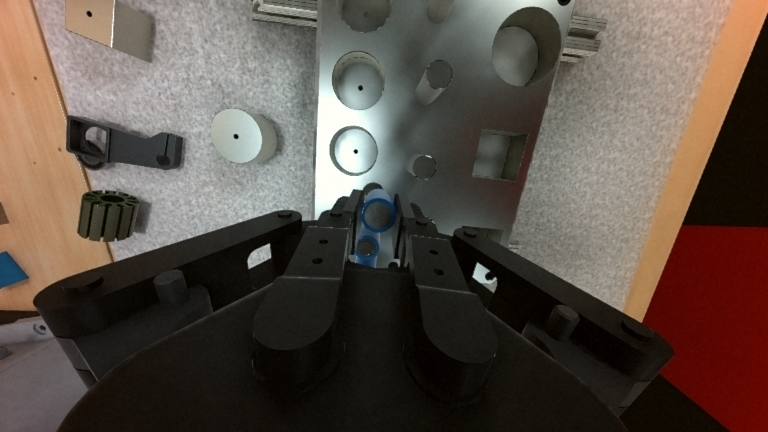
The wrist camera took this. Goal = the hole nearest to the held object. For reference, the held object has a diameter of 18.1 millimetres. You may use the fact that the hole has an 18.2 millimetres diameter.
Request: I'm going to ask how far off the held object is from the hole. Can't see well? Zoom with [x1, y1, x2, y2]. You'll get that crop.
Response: [330, 160, 430, 260]
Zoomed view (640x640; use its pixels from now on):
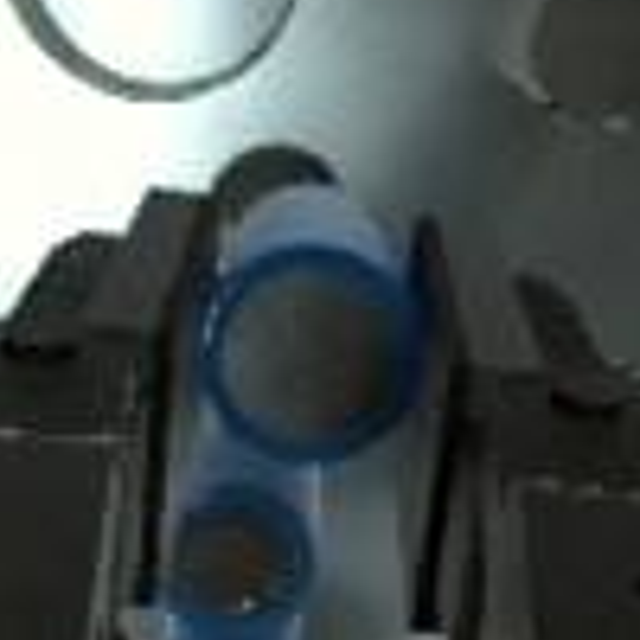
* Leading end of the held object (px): (305, 258)
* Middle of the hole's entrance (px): (276, 215)
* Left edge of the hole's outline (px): (206, 215)
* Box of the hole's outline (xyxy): [207, 145, 346, 283]
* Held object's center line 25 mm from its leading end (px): (306, 288)
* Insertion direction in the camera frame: [0.00, -0.27, 0.96]
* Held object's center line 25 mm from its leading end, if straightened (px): (299, 307)
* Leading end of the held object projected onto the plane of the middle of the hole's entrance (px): (308, 230)
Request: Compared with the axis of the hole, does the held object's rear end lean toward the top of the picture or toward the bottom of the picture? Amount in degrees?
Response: Up, 4.7°
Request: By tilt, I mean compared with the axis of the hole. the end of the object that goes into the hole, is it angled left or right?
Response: left
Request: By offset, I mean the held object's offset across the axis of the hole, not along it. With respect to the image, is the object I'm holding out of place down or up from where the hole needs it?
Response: down
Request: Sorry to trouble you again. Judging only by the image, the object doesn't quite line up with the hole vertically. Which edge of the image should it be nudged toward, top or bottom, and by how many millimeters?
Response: Top, 2.0 mm
